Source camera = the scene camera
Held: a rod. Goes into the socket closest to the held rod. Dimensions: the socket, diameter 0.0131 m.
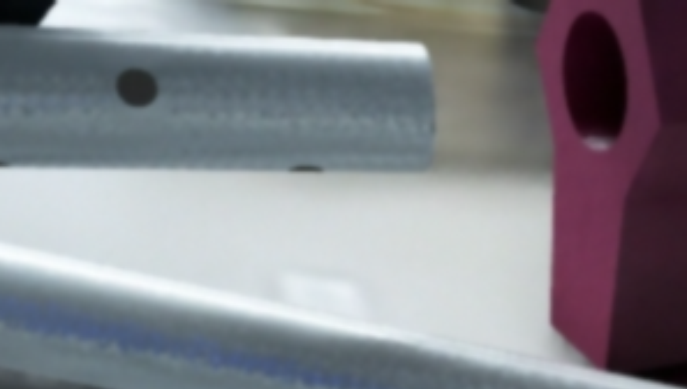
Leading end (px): (428,109)
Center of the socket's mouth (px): (593,82)
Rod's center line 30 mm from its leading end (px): (56,98)
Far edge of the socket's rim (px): (563,84)
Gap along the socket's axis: 0.0181 m
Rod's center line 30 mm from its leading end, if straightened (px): (63,132)
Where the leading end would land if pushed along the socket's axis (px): (605,97)
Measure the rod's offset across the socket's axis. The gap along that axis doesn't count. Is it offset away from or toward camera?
Toward
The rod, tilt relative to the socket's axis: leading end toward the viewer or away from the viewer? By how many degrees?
Toward, 14.7 deg
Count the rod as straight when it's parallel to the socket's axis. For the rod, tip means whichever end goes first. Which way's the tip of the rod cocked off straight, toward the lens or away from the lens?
Toward
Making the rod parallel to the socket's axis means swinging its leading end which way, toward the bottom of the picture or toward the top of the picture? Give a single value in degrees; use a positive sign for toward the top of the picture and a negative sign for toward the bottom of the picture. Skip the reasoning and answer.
5.2
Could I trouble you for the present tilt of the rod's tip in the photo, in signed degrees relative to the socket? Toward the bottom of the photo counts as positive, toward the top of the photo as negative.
+5.2°
